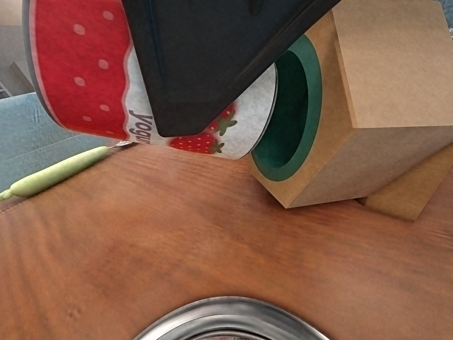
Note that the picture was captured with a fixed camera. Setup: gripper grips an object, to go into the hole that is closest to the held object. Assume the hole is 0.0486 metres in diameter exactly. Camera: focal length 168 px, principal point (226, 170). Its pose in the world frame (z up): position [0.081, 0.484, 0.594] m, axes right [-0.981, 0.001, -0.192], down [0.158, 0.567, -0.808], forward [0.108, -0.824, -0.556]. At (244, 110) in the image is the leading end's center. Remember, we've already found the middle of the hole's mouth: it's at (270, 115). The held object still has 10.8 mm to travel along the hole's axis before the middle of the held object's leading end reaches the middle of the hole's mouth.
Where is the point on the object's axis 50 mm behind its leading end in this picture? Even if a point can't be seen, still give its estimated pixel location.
(116, 70)
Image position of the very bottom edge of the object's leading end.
(232, 158)
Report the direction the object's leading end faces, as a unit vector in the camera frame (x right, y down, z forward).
[0.91, 0.13, 0.40]
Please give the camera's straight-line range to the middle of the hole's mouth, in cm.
8.2 cm
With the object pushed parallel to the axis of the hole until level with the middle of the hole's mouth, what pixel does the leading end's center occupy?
(266, 110)
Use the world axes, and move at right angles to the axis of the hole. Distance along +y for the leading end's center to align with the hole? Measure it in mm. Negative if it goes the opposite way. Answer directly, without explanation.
4
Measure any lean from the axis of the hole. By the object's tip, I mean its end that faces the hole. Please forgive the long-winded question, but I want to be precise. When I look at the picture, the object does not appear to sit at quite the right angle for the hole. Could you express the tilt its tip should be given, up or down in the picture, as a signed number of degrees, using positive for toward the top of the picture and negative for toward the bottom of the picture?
+15°
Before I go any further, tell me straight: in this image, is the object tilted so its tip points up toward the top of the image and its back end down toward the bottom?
No
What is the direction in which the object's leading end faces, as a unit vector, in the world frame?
[-0.82, -0.26, -0.50]
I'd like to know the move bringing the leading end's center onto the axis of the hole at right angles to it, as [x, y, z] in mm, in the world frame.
[-0.8, 4.4, -0.9]
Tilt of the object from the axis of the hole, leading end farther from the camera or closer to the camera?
farther
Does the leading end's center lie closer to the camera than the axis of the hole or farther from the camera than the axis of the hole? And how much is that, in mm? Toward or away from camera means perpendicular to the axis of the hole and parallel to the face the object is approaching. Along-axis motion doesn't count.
farther, 4 mm
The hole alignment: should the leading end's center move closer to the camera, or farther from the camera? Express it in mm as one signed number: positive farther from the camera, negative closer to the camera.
-4
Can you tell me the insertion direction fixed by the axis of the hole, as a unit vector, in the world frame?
[-0.94, -0.23, -0.25]
